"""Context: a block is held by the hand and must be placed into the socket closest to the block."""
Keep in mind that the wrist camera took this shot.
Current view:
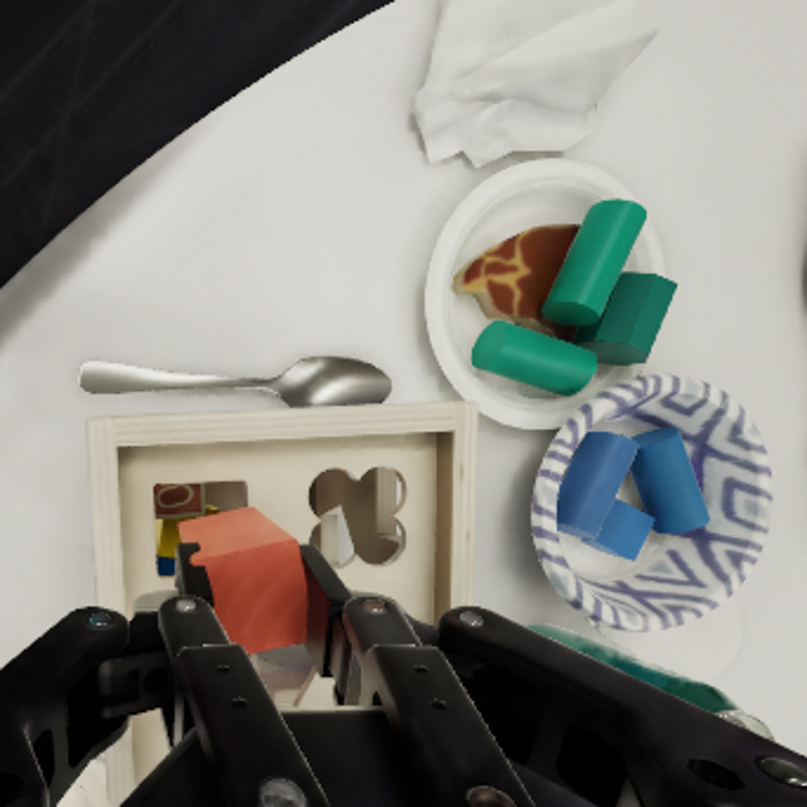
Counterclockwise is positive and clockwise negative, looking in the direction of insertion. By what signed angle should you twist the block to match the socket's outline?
-11°

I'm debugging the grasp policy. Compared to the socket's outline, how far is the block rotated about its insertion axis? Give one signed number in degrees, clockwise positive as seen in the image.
-11°

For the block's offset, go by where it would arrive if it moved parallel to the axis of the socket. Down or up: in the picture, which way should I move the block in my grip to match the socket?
up

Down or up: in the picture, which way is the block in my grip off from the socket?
down

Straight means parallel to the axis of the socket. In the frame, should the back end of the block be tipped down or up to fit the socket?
up

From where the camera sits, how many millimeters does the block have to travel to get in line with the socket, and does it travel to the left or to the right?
7.8 mm, to the left

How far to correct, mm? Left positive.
7.8 mm

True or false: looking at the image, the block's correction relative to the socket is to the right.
False

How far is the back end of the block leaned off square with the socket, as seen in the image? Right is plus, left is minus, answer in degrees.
-5°

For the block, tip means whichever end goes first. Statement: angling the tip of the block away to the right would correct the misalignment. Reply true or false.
false

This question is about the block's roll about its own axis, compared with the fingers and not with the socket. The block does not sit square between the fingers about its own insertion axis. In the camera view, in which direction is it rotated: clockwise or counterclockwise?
Counterclockwise

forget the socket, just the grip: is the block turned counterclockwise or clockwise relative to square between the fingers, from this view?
counterclockwise
